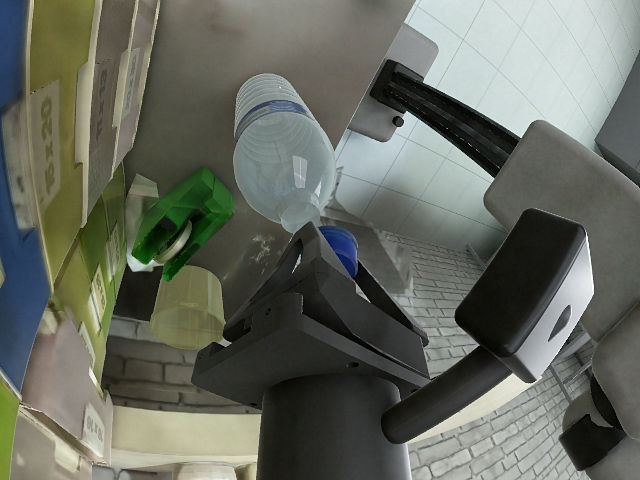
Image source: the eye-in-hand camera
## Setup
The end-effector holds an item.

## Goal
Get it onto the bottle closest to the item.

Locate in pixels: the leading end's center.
(329, 247)

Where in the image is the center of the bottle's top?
(300, 218)

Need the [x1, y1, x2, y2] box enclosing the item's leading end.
[300, 225, 357, 267]

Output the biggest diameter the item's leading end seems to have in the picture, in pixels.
57 px

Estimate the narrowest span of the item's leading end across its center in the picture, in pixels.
42 px

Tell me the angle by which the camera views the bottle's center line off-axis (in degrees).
38 degrees

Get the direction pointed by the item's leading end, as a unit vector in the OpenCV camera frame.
[0.04, -0.65, 0.76]

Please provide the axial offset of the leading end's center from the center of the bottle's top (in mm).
23 mm

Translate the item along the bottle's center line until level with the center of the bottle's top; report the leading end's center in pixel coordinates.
(320, 225)

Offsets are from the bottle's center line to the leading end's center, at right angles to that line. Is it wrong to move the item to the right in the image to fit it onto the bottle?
Yes

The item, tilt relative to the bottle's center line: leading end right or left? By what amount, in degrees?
Right, 15 degrees

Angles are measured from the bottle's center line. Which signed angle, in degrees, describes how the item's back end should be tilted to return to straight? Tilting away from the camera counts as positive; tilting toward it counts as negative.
+5°

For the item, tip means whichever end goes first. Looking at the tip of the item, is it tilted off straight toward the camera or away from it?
Away

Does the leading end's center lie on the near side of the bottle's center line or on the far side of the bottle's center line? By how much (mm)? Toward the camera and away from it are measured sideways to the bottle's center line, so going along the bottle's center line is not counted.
Far side, 11 mm

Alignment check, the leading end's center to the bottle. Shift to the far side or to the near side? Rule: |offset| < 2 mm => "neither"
Near side

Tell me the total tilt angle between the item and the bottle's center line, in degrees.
15 degrees
